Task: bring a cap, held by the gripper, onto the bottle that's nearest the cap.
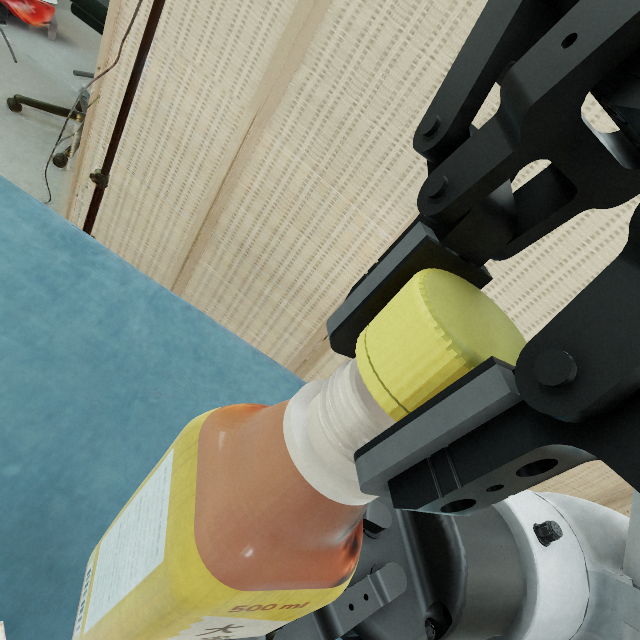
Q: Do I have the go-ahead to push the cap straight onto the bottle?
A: Yes. It's lined up and straight, so guide it straight on.

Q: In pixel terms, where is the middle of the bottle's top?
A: [392, 395]

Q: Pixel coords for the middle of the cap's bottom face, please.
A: [410, 380]

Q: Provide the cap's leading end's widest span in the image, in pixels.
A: 143 px

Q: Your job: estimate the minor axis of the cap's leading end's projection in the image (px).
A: 75 px

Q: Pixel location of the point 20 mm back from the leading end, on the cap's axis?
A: [474, 323]

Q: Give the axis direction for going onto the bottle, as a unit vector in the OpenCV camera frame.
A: [-0.54, 0.63, 0.56]

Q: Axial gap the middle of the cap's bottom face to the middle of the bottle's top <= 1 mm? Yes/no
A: no

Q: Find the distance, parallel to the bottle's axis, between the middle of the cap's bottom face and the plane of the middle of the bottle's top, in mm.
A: 7 mm

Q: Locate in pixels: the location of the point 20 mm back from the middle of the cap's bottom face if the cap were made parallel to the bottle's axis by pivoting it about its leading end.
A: [477, 324]

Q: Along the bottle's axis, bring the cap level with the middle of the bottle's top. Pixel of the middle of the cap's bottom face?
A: [392, 395]

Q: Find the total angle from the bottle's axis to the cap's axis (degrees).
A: 2°
